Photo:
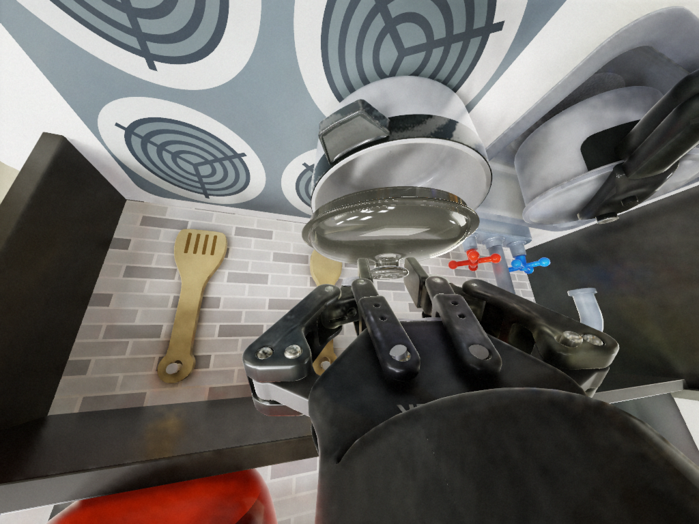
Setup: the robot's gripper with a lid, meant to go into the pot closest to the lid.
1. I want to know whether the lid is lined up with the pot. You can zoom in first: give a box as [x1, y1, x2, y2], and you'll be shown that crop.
[150, 0, 540, 390]
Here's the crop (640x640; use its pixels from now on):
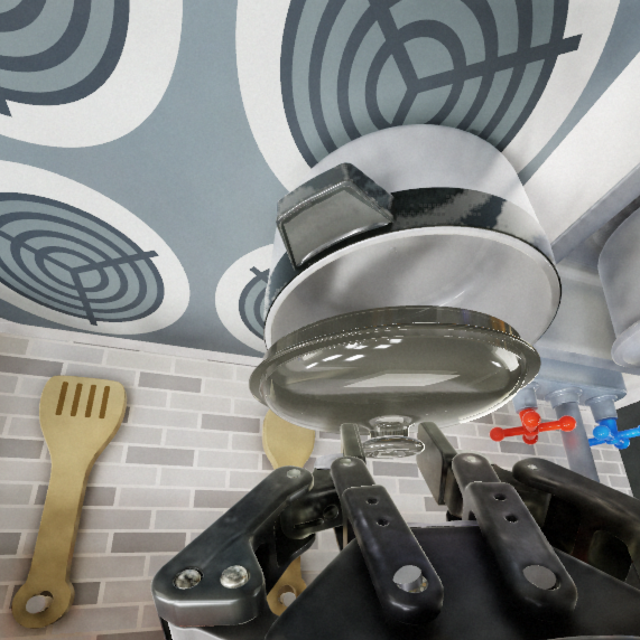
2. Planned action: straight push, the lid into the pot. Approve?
No. Tilt the lid's rear end 7 degrees towards the camera, pivoting on its leading end. Move the lid 9.1 mm right and 4.6 mm towards the camera. Then slide it straight in.
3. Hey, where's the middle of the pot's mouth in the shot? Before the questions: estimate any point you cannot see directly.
[402, 343]
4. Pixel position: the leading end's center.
[385, 370]
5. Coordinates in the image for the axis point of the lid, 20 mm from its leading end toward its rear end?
[387, 412]
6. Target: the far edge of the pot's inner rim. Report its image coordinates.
[405, 396]
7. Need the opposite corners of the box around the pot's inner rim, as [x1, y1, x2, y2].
[272, 234, 552, 397]
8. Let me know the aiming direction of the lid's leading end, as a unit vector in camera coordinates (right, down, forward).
[-0.02, -0.98, 0.21]
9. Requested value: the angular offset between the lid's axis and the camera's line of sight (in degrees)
69
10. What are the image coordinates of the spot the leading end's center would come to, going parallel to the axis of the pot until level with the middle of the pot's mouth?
[383, 351]
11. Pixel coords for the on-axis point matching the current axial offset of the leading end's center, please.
[405, 362]
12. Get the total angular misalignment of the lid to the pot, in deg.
7
